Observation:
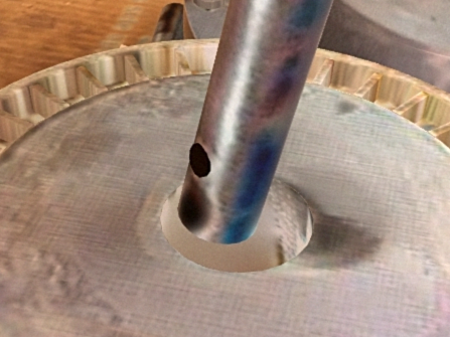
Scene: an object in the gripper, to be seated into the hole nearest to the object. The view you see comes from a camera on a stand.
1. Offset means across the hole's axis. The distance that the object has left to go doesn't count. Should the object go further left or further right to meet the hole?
right

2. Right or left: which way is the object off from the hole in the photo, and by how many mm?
Left, 4 mm

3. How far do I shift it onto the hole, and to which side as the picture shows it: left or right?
4 mm to the right

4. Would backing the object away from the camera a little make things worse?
No

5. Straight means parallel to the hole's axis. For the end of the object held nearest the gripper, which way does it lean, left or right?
right
